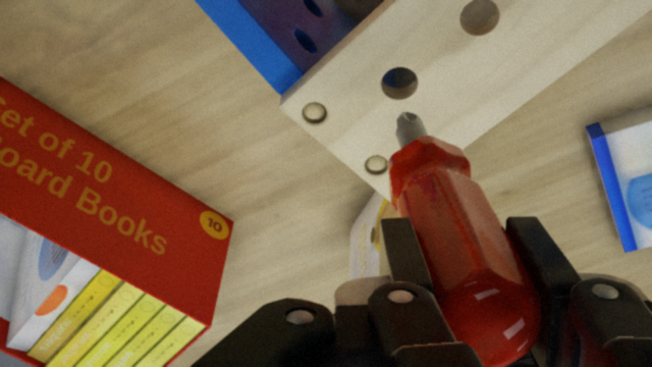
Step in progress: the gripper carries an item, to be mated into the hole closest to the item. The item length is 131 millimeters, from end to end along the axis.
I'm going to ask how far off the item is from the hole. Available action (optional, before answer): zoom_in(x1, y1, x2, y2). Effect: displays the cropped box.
zoom_in(310, 20, 470, 180)
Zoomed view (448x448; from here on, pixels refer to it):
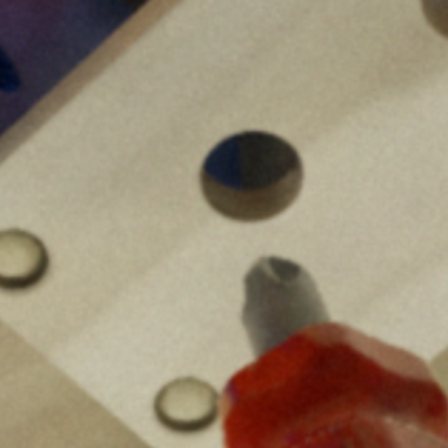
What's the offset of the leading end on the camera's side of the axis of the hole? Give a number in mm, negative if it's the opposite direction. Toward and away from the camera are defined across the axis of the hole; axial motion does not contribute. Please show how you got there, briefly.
Leading end at (266, 269), hole at (252, 177)
Gap along the axis ≈ 29.1 mm
Pushed straight in, it lands at (255, 163)
Its miss has a component of 14.0 px toward the camera
Scale that way ≈ 6.15 px/mm
Offset = 14.0 / 6.15 = 2.3 mm
Answer: 2.3
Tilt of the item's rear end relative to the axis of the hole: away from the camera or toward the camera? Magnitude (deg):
toward, 12°
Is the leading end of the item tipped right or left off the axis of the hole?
left
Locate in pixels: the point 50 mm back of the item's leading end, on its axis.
(323, 420)
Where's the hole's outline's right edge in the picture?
(303, 171)
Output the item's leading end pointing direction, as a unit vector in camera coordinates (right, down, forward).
[-0.02, -0.41, 0.91]
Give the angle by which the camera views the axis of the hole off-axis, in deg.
29°
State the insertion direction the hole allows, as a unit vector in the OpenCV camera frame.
[0.04, -0.60, 0.80]
